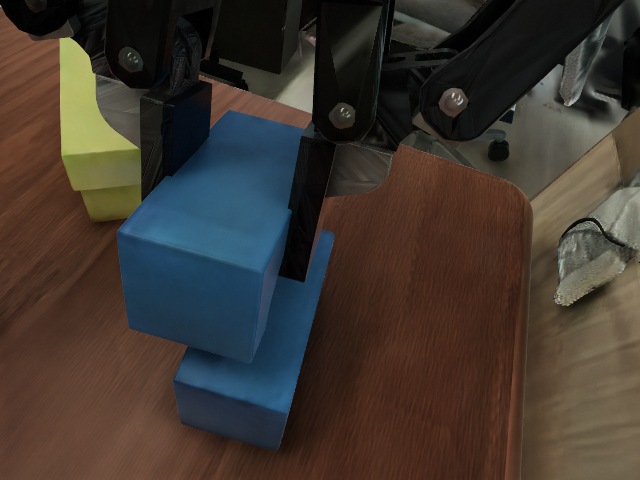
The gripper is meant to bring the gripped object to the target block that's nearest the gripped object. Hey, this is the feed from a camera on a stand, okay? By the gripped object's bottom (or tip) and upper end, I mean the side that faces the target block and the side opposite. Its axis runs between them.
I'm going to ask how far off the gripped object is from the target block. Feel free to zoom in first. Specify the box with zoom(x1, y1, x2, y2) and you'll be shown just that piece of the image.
zoom(90, 50, 480, 440)
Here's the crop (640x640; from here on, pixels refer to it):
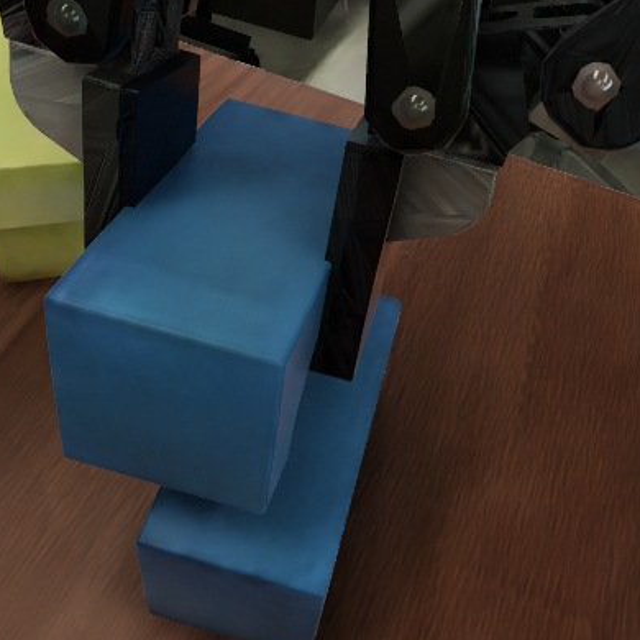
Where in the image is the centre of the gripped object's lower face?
(238, 348)
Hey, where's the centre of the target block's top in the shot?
(289, 402)
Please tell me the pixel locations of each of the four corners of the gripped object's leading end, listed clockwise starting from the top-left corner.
(219, 232), (361, 270), (264, 518), (61, 459)
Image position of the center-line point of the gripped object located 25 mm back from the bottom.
(248, 223)
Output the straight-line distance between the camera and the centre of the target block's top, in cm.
13.0 cm
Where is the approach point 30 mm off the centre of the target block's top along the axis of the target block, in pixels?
(303, 279)
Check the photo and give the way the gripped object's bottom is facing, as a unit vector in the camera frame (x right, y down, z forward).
[-0.17, 0.76, 0.63]
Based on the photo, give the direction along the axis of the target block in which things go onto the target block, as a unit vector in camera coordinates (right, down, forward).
[-0.15, 0.65, 0.74]
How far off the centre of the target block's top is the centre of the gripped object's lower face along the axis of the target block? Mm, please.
5 mm
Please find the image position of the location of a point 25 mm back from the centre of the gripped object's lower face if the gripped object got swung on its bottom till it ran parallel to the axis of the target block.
(241, 239)
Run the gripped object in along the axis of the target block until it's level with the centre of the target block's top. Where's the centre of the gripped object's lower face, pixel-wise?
(237, 366)
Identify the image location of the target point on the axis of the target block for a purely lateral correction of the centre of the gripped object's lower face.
(291, 384)
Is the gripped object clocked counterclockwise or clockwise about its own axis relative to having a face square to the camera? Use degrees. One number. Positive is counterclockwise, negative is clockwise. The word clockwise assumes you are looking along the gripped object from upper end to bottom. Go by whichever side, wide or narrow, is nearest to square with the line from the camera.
-16.6
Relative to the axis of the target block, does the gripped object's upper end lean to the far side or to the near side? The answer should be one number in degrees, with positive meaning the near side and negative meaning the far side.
-8.7
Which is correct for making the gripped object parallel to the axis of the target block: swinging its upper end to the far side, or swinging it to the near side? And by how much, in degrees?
near side, 8.7 degrees
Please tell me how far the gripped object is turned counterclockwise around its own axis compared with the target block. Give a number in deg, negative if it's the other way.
-1.2
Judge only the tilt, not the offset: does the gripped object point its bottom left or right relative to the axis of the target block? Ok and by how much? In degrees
left, 1.6 degrees
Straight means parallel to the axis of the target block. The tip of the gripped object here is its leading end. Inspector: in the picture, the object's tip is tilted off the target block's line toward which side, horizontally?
Left
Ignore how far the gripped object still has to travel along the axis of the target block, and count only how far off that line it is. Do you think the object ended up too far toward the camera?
No
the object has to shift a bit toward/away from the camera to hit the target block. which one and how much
toward, 7 mm
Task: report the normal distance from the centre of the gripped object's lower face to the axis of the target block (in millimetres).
11 mm
